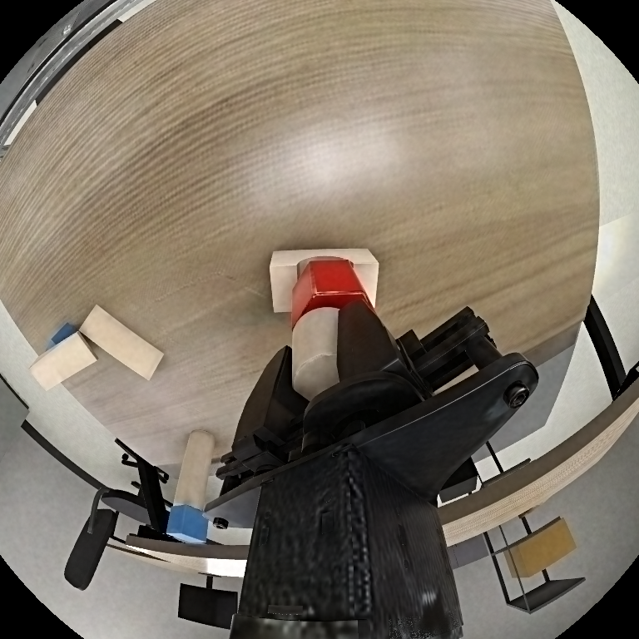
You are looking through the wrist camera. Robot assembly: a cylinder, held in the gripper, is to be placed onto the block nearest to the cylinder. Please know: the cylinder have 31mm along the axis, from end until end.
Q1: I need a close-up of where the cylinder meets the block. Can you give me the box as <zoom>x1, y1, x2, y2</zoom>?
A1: <zoom>200, 280, 410, 490</zoom>
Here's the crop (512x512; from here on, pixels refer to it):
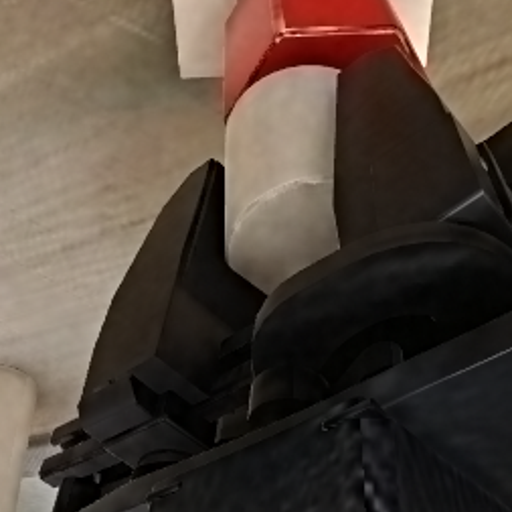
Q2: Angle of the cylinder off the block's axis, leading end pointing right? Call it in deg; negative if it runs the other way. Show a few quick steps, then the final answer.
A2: Leading end at (306, 133)
30 mm back along its center line: (324, 251)
If it were straight, that would be at (326, 252)
The difference has a component of 1.1 px left
At about 6.87 px/mm, that's 1.1 / 6.87 = 0.2 mm
Its tail end leans asin(0.2 / 30) = 0° that way
Answer: 0
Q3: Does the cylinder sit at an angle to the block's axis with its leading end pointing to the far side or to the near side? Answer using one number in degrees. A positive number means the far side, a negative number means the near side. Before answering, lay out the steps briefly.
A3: If it were straight, the cylinder would be seen about 36° from end-on
It's seen about 35° from end-on
Its tail end leans 36 - 35 = 1° to the near side, so its leading end points to the far side
Answer: 1
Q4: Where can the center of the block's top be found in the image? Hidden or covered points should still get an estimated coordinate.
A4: (336, 120)
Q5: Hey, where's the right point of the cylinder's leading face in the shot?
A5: (384, 117)
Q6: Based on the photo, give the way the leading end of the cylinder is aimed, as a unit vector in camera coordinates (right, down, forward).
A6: [-0.07, -0.52, 0.85]
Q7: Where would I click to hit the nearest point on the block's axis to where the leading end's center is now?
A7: (338, 129)
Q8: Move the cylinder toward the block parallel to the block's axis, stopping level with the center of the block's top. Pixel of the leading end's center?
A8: (304, 124)
